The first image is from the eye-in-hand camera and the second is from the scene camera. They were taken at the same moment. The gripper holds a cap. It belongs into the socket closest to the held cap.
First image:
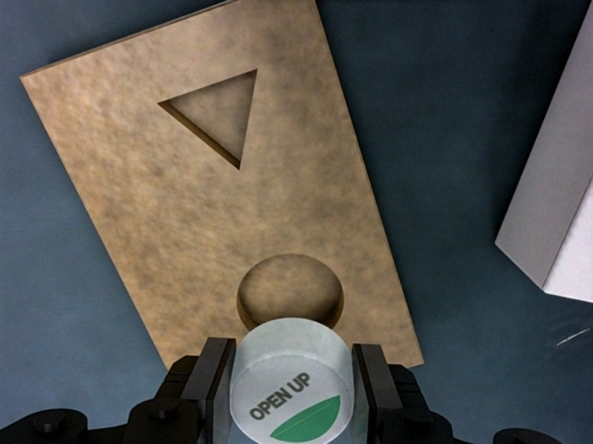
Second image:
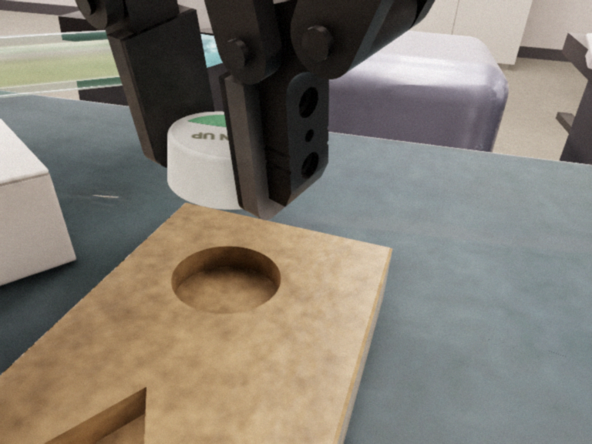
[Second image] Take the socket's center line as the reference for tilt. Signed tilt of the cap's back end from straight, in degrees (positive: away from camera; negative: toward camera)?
-2°
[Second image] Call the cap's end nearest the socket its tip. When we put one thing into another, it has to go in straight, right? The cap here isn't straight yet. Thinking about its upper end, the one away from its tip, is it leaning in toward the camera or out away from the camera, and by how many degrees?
In toward the camera, 2 degrees.
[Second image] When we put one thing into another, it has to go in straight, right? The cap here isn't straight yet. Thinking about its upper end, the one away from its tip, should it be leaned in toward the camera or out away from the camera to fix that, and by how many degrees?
Out away from the camera, 2 degrees.
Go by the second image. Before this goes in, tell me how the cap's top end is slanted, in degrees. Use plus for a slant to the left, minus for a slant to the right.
-3°
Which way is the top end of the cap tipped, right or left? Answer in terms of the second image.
It's tipped right.
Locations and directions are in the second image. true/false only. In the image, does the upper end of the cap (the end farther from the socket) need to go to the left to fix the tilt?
true
